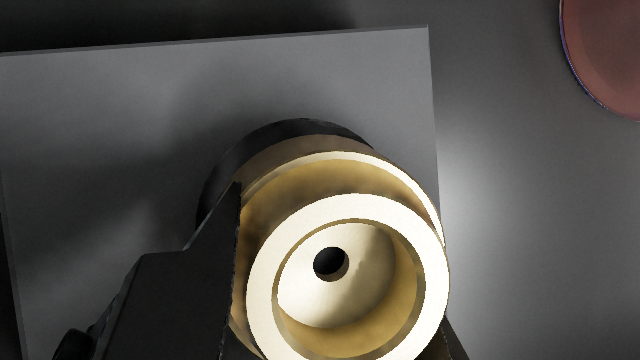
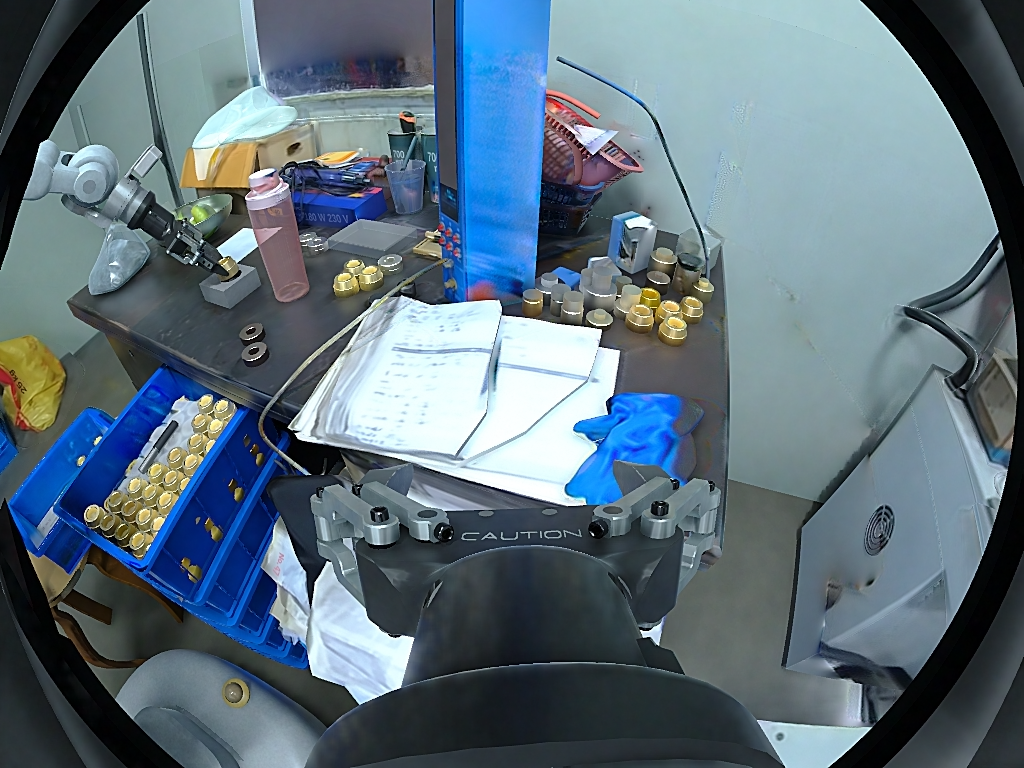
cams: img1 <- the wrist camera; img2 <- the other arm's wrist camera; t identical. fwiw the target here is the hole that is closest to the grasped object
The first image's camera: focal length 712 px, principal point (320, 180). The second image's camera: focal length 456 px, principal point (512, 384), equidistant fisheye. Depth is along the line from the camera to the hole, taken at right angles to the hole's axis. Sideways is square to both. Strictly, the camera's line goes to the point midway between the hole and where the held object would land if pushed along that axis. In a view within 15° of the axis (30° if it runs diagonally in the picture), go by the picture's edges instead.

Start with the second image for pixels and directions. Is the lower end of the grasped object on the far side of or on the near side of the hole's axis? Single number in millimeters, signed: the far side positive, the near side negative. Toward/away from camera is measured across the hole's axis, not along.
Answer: -1.7
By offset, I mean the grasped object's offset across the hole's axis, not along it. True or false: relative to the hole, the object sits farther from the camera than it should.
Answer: False
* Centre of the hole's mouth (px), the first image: (302, 225)
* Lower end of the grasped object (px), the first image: (315, 239)
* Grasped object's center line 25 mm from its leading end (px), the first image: (347, 289)
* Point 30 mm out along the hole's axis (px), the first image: (357, 256)
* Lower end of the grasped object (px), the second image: (229, 273)
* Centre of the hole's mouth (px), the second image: (231, 275)
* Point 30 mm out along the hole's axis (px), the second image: (225, 261)
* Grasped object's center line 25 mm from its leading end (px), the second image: (223, 262)
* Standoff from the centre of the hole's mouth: 5.4 mm
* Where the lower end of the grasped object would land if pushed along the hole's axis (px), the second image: (230, 276)
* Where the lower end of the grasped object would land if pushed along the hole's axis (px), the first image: (307, 234)
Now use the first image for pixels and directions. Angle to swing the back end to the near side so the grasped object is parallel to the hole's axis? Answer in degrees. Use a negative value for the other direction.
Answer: -1
